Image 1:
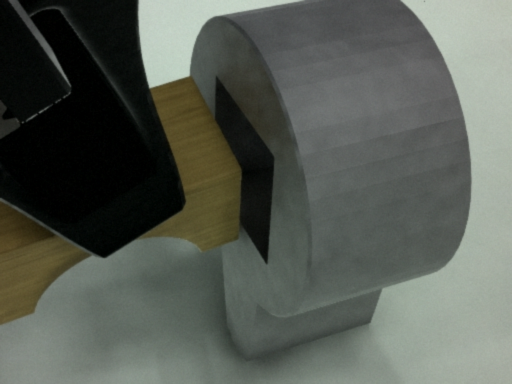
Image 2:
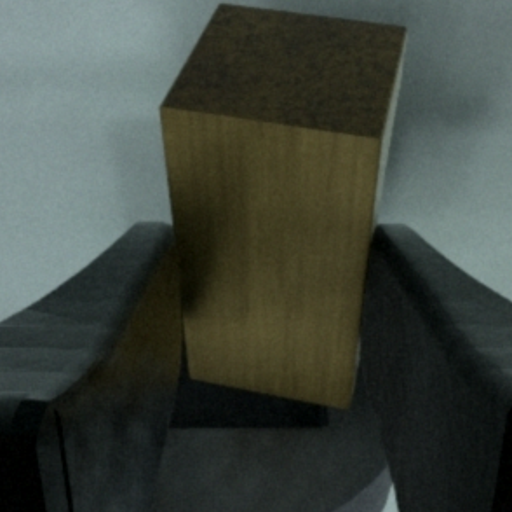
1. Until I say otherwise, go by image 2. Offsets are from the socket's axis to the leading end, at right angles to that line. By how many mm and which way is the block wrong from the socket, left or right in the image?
9 mm right

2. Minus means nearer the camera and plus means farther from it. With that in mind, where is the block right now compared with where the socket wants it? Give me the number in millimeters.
+2 mm

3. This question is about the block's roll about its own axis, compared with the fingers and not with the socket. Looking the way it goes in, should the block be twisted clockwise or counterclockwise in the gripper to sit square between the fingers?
It should be twisted counterclockwise in the gripper.

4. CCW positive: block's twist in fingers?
-14°

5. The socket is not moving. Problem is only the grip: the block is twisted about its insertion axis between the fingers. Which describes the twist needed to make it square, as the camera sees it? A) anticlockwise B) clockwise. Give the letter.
A

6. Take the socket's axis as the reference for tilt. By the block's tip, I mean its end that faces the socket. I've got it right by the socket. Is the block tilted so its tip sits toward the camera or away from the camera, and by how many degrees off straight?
Tip toward the camera, 6°

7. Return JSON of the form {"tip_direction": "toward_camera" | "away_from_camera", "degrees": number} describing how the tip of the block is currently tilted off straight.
{"tip_direction": "toward_camera", "degrees": 6}

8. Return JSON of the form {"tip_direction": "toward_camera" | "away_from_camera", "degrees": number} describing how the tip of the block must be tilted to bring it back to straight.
{"tip_direction": "away_from_camera", "degrees": 6}

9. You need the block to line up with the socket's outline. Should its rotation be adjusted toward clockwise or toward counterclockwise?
It should be adjusted toward counterclockwise.
